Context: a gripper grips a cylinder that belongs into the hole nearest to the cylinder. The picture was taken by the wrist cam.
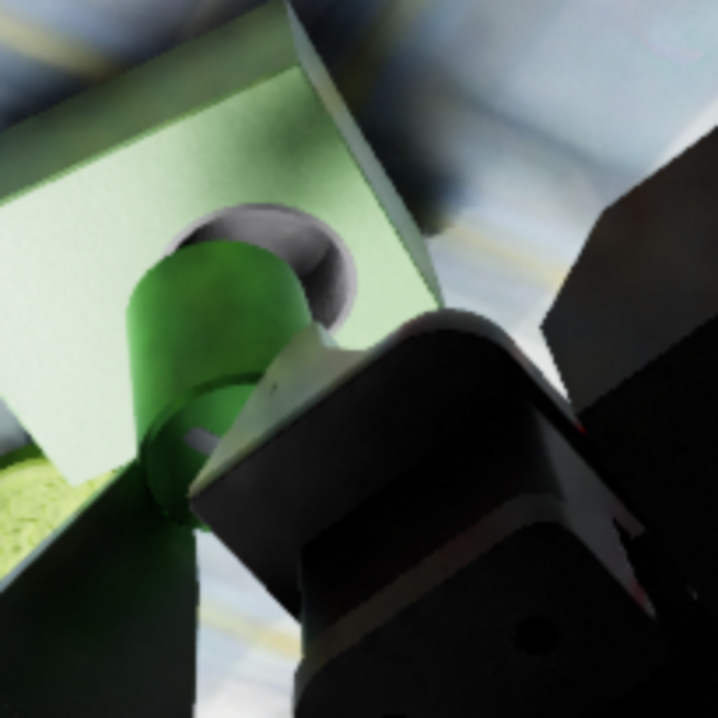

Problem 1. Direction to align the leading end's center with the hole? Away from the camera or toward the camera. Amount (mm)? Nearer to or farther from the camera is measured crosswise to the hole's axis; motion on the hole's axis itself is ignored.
10 mm away
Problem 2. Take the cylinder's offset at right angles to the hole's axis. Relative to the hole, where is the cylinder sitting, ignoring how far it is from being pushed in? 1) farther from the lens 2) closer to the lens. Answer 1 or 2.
2
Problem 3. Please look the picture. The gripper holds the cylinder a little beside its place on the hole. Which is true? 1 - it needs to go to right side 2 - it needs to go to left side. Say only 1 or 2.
1
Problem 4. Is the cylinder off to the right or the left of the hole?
It's off to the left.
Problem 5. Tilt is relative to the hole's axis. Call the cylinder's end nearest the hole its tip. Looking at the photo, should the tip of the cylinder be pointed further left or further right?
It should be pointed further right.
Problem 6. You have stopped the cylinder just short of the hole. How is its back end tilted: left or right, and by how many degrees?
Right, 4°
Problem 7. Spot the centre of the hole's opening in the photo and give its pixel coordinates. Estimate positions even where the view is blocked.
[255, 288]
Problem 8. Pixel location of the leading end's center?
[215, 311]
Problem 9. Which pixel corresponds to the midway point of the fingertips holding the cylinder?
[243, 408]
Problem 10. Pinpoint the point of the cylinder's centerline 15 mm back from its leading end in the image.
[228, 381]
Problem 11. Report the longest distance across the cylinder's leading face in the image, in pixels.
181
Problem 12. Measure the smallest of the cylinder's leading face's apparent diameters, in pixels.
145
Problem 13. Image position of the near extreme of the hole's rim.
[247, 210]
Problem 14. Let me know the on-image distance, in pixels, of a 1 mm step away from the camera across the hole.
4.7
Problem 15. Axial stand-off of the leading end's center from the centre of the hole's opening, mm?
16 mm
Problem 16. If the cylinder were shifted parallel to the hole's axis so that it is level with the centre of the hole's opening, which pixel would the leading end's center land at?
[210, 245]
